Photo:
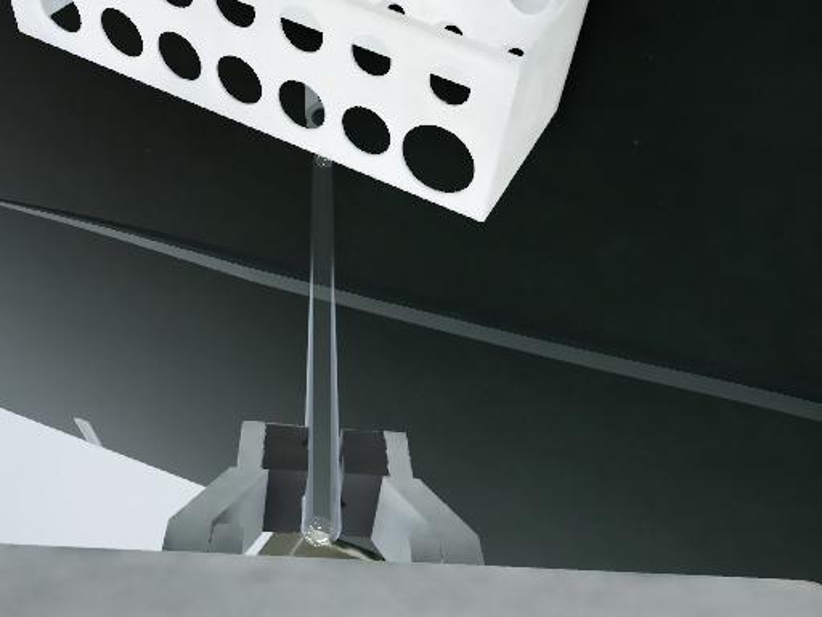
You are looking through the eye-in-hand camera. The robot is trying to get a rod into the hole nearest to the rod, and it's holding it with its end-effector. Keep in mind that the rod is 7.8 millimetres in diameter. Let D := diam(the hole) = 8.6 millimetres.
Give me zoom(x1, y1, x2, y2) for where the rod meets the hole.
zoom(240, 50, 410, 220)
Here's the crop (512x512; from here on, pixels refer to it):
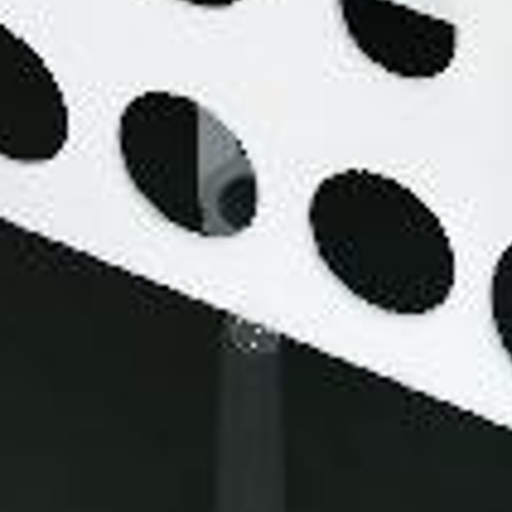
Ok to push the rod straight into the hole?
Yes. It's lined up and straight, so slide it straight in.
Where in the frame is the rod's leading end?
[251, 324]
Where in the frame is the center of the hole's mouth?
[246, 203]
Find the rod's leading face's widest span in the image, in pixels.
52
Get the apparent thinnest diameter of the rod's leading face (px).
49
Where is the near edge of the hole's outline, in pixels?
[245, 176]
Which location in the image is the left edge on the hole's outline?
[218, 204]
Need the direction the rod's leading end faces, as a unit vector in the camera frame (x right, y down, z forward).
[-0.09, -0.53, 0.84]
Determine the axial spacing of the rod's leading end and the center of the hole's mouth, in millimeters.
51
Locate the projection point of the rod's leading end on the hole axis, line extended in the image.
[254, 326]
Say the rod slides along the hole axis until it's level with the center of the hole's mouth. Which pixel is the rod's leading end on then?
[243, 202]
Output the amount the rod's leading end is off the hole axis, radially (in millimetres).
1
